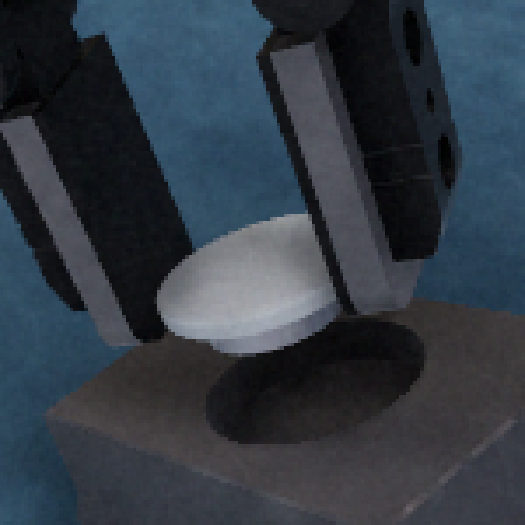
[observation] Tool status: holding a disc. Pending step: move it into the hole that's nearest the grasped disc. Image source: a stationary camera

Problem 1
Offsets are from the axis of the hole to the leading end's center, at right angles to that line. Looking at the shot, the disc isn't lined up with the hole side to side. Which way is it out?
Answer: Left
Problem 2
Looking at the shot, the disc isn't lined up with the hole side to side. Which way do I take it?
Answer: Right
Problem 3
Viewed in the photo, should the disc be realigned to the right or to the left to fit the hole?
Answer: Right
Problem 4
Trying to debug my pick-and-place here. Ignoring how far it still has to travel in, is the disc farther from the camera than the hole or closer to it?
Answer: Farther
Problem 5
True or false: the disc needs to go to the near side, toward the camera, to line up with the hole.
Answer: True
